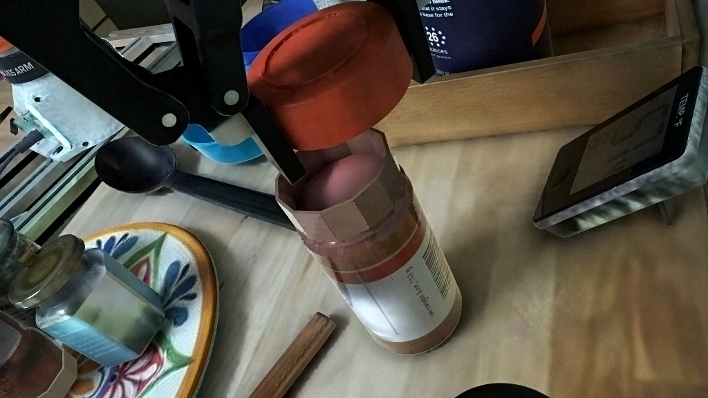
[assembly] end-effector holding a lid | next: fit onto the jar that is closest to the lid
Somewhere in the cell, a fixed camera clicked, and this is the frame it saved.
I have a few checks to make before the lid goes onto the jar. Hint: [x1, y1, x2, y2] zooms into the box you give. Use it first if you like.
[230, 40, 540, 350]
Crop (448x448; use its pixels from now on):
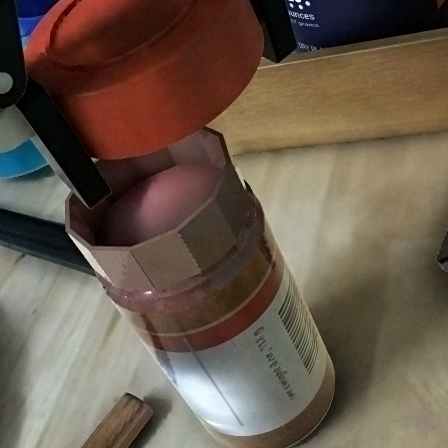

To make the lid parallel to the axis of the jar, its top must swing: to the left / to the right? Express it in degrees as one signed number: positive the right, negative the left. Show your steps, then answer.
Lower end at (156, 76)
20 mm back along its center line: (121, 12)
If it were straight, that would be at (122, 10)
The difference has a component of 2.1 px to the left
At about 4.23 px/mm, that's 2.1 / 4.23 = 0.5 mm
Its top leans asin(0.5 / 20) = 1° that way, so its lower end points to the right
Final answer: 1

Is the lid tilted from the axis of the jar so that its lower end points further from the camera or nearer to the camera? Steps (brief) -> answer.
Lower end at (156, 76)
20 mm back along its center line: (121, 12)
If it were straight, that would be at (122, 10)
The difference has a component of 2.0 px nearer to the camera
At about 1.77 px/mm, that's 2.0 / 1.77 = 1.1 mm
Its top leans asin(1.1 / 20) = 3° that way, so its lower end points further from the camera
Final answer: Further
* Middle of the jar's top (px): (144, 182)
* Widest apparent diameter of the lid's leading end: 229 px
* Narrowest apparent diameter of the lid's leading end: 123 px
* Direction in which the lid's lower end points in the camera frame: [0.39, 0.61, 0.69]
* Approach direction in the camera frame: [0.39, 0.66, 0.64]
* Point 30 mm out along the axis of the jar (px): (95, 99)
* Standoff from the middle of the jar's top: 27.3 mm
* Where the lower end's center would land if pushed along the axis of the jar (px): (196, 154)
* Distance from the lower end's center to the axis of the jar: 16.4 mm
